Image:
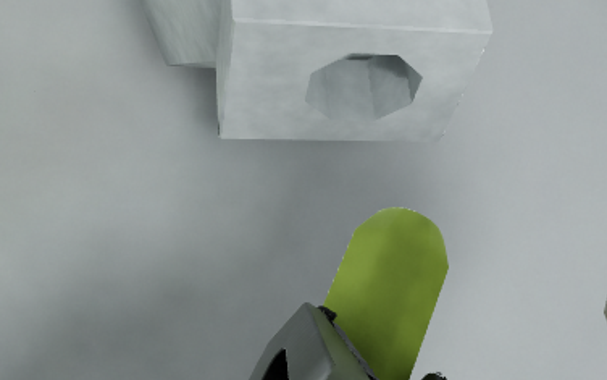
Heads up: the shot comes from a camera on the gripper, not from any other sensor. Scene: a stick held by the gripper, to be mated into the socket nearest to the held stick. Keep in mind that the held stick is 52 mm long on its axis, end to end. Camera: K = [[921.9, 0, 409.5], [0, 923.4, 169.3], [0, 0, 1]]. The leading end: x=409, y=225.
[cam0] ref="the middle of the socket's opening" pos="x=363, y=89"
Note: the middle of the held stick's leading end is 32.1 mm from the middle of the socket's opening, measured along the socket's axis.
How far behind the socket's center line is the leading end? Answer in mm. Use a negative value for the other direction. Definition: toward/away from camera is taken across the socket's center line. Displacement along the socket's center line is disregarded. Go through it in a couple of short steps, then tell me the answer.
Leading end at x=409, y=225, socket at x=363, y=89
Gap along the axis ≈ 32.1 mm
Pushed straight in, it lands at x=389, y=88
Its miss has a component of 3.4 px away from the viewer
Scale that way ≈ 2.8 px/mm
Offset = 3.4 / 2.8 = 1.2 mm
So: +1.2
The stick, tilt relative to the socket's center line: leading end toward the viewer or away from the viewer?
Away
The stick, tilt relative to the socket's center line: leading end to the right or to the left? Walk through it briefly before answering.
Leading end at x=409, y=225
20 mm back along its center line: x=373, y=317
If it were straight, that would be at x=424, y=324
The difference has a component of 49.4 px to the left
At about 5.58 px/mm, that's 49.4 / 5.58 = 8.9 mm
Its back end leans asin(8.9 / 20) = 26° that way, so its leading end points to the right
So: Right
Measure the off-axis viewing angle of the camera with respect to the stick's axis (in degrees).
62 degrees
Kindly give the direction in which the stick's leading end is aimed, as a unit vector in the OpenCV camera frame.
[0.32, -0.79, 0.52]
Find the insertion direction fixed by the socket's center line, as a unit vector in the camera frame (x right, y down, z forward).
[-0.13, -0.86, 0.50]
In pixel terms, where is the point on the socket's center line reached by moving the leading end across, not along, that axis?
x=381, y=226
